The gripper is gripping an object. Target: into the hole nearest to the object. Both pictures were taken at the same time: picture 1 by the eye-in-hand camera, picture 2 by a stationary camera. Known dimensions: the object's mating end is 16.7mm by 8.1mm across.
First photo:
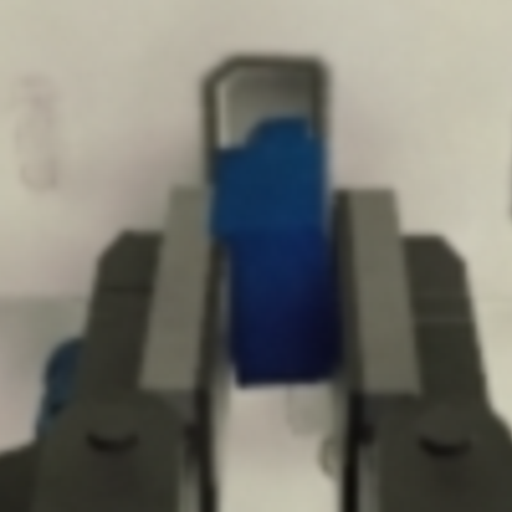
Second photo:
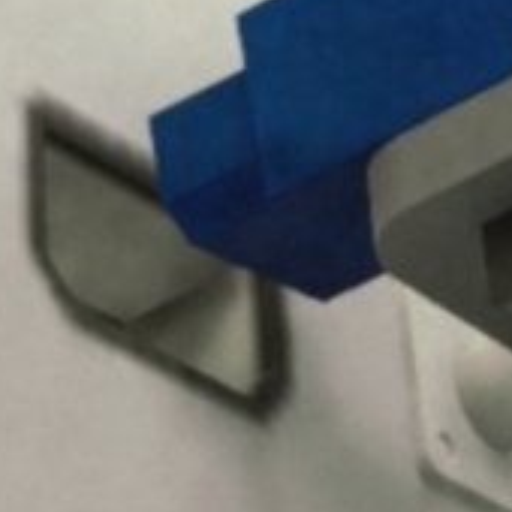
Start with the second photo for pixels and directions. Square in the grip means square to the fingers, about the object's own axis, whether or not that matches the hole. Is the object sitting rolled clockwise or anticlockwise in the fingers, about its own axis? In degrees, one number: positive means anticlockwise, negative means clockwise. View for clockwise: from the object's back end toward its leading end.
+7.3
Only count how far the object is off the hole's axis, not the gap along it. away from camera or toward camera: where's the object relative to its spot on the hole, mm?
away from camera, 3 mm
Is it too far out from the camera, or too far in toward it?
Too far out from the camera, 3 mm.
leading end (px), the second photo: (247, 217)
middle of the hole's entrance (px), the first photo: (264, 142)
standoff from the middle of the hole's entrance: 5 mm
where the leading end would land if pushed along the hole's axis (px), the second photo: (185, 250)
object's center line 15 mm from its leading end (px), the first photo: (280, 250)
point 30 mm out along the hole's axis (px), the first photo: (257, 287)
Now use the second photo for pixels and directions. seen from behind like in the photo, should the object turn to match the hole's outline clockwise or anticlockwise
clockwise
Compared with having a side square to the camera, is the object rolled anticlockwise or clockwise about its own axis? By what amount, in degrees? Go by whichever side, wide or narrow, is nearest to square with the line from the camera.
clockwise, 32.5 degrees
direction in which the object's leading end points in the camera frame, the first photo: [0.04, -0.61, 0.79]
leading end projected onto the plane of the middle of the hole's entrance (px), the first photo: (284, 157)
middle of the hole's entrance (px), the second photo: (163, 270)
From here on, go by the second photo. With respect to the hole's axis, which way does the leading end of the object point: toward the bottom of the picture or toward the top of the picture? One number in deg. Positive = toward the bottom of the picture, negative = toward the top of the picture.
-0.7
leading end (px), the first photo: (283, 178)
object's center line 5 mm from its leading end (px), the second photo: (313, 183)
